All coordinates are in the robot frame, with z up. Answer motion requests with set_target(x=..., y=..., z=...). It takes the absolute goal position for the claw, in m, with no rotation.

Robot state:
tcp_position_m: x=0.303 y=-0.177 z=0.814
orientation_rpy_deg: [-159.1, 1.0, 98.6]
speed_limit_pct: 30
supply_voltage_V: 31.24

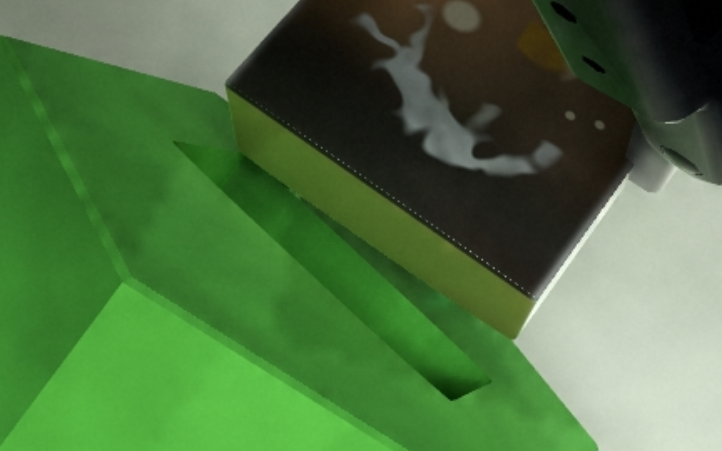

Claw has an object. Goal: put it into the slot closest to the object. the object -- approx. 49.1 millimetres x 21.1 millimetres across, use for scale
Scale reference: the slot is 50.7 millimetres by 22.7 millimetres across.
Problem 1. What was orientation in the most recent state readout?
[-159.1, 1.0, 98.6]
